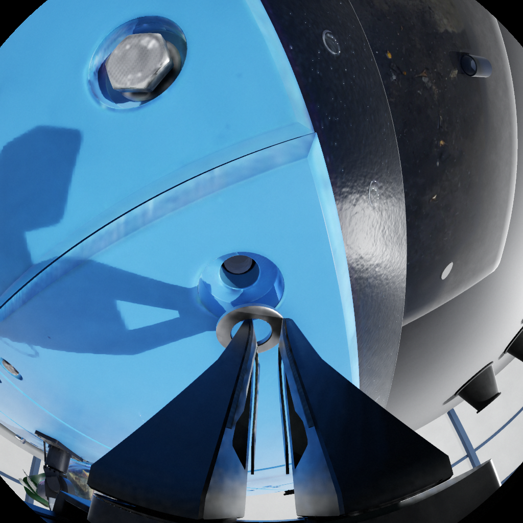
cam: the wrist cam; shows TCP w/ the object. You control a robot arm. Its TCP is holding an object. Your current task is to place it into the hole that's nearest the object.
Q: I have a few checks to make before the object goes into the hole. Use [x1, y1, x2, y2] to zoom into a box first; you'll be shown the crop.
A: [170, 210, 320, 360]
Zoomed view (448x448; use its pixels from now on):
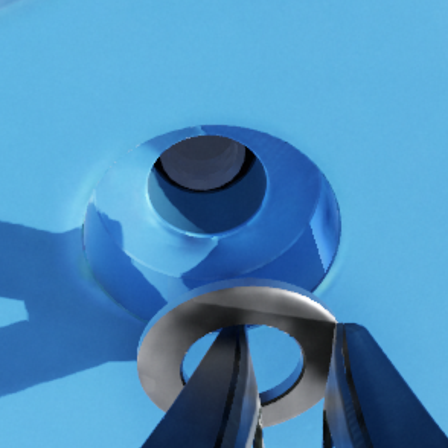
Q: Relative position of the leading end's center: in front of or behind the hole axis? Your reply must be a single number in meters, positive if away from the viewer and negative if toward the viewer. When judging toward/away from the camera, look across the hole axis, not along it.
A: 0.009
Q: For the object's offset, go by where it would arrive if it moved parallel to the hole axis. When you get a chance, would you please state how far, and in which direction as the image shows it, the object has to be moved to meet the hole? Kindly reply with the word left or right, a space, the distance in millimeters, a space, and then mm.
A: left 2 mm
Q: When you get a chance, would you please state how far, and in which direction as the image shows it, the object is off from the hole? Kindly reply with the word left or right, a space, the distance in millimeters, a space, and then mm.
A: right 2 mm
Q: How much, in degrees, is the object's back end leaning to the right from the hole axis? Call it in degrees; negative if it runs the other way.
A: 0
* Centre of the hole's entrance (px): [212, 241]
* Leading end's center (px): [241, 356]
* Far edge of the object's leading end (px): [248, 420]
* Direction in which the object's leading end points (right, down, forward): [-0.13, -0.48, 0.87]
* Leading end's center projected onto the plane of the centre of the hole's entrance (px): [232, 285]
